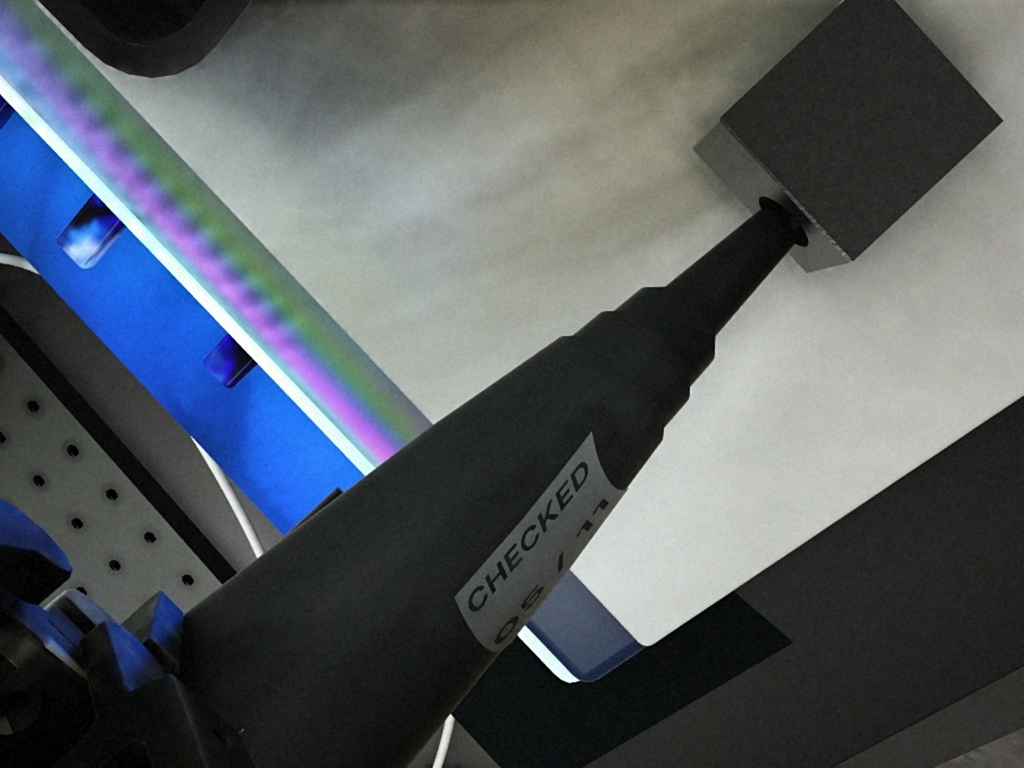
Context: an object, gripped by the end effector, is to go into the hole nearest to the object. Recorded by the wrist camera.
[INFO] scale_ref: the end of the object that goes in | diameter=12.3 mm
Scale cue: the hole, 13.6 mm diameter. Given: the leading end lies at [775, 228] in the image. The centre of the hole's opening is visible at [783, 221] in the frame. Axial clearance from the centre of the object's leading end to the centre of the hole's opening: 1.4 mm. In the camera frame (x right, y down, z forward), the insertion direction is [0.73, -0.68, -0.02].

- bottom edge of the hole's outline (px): [807, 246]
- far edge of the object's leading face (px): [767, 236]
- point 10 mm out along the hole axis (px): [746, 256]
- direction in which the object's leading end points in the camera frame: [0.72, -0.67, 0.19]
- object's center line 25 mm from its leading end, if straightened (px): [685, 313]
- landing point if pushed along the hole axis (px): [780, 223]

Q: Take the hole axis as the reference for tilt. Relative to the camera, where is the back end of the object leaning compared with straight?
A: Toward the camera

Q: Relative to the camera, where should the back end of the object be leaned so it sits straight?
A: Away from the camera

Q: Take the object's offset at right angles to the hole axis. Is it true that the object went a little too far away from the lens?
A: Yes

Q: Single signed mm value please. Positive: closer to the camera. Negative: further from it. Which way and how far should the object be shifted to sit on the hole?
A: 1.9
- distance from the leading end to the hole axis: 1.9 mm
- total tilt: 12°
